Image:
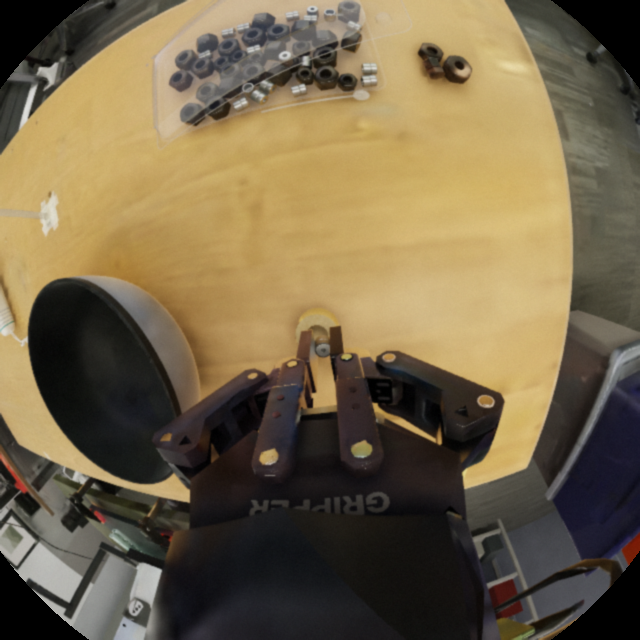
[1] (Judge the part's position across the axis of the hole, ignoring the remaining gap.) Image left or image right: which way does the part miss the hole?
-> Image right
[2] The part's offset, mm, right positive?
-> 4.7 mm
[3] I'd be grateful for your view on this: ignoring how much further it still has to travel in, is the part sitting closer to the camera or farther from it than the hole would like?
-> closer
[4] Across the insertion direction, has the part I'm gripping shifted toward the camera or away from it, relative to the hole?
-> It has shifted toward the camera.
